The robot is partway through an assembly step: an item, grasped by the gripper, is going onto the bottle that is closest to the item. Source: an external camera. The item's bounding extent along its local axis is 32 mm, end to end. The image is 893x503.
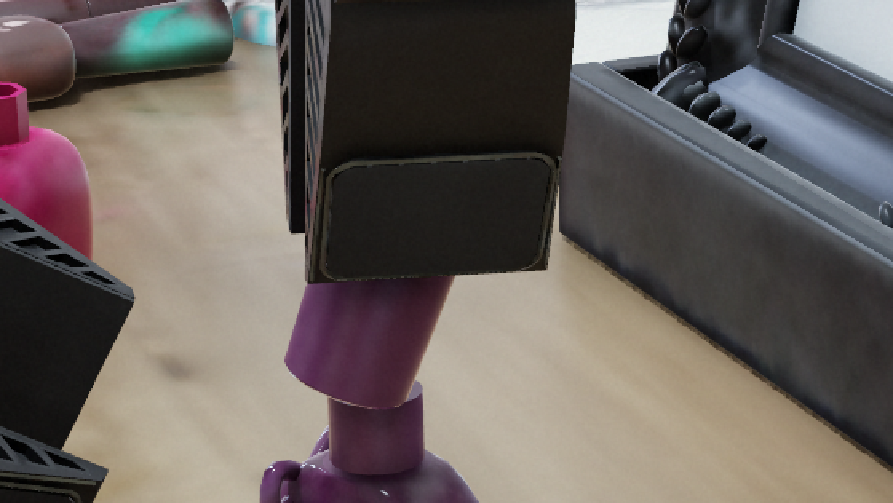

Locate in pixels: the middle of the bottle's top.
(375,389)

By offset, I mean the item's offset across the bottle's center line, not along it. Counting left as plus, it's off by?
4 mm

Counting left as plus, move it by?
-4 mm

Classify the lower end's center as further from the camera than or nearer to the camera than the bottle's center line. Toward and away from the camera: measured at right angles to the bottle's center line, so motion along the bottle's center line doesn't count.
nearer

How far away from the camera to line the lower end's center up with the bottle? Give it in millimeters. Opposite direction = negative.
8

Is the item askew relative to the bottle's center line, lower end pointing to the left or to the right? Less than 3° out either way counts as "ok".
left

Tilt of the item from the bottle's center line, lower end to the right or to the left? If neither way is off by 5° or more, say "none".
left

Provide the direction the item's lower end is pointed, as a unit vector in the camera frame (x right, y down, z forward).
[-0.33, 0.92, 0.22]

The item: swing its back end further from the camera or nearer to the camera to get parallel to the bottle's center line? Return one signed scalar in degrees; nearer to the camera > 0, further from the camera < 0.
1

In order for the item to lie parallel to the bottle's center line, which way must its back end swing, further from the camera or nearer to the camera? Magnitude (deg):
nearer, 1°

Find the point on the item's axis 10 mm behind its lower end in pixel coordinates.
(370,305)

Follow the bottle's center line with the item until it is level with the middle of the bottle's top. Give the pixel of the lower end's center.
(345,416)

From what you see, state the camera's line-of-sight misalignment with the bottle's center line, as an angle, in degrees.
70°

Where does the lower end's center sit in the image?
(344,383)

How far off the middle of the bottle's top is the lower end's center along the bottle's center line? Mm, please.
4 mm
